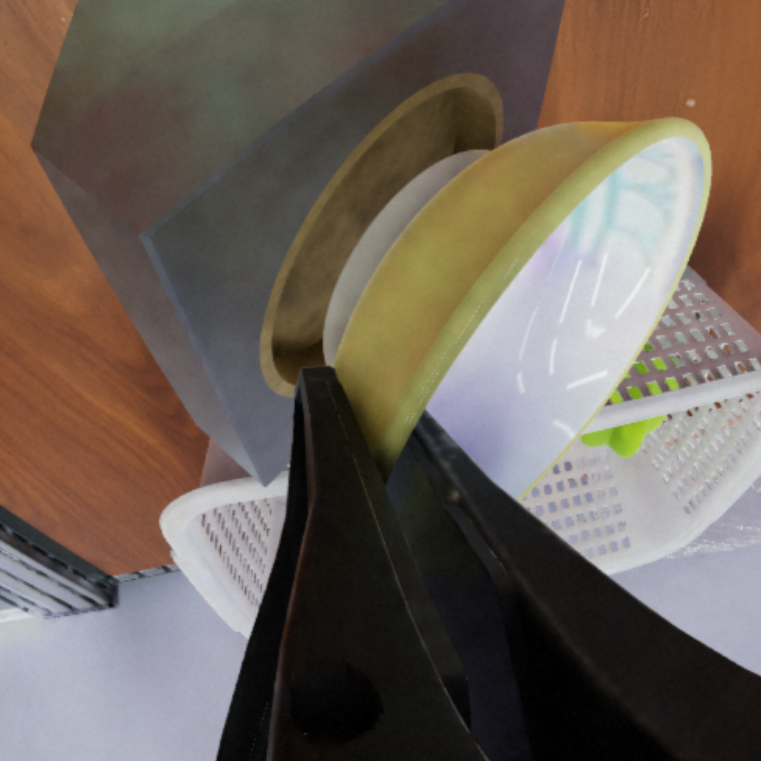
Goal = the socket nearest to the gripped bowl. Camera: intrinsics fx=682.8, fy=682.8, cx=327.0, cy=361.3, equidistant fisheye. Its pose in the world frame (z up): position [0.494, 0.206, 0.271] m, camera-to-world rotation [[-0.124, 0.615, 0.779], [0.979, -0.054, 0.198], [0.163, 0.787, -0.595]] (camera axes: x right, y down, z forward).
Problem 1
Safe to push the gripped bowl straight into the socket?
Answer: No. Tilt the gripped bowl's rear end 11 degrees away from the camera, pivoting on its leading end. Move the gripped bowl 1.7 mm up in the image and 3.7 mm away from the camera. Then guide it straight in.

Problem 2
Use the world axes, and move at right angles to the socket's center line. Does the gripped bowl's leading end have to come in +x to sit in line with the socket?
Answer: yes

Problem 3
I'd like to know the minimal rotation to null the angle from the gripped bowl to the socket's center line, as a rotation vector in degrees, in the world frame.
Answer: [-8, 5, -4]

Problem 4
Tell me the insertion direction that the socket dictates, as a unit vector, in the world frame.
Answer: [0.00, -0.62, -0.78]

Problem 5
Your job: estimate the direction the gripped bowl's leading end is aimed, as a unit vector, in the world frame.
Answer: [0.12, -0.50, -0.86]
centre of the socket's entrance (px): (396, 245)
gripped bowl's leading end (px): (429, 276)
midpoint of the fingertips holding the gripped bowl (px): (351, 362)
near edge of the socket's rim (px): (328, 199)
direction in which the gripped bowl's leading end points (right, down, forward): [-0.64, -0.57, 0.51]
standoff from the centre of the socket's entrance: 13.1 mm
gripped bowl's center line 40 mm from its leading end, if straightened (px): (564, 373)
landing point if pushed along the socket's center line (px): (388, 247)
